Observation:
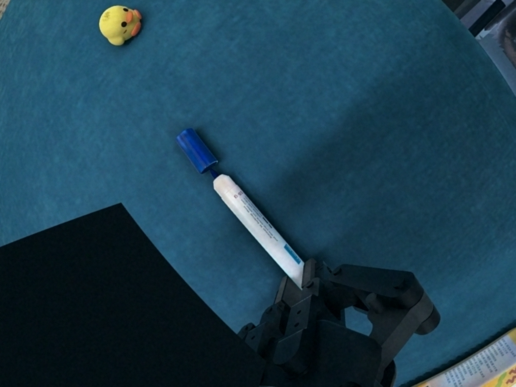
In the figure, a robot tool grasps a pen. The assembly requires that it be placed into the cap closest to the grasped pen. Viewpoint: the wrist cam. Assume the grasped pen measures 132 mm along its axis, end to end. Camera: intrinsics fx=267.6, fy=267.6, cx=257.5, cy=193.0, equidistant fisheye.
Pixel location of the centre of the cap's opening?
(208, 167)
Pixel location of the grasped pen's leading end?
(210, 169)
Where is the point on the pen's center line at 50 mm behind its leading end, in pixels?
(257, 225)
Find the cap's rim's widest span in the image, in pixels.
20 px
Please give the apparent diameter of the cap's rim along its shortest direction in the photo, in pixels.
4 px
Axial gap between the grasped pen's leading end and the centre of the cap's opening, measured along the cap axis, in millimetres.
1 mm
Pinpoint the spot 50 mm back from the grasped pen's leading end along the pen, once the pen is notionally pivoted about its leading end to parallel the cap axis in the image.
(254, 227)
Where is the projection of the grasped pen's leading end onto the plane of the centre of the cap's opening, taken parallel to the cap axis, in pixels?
(209, 168)
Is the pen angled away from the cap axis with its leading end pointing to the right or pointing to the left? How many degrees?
Left, 3°
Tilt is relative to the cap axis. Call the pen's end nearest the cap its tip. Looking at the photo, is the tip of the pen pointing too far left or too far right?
It's pointing too far left.
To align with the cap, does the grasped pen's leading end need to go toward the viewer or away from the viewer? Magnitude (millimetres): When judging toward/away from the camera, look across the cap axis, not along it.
Can't tell exactly from this view: probably between 7 mm toward and 9 mm away. A closer look or another angle would help.
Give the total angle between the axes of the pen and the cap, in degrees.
3°
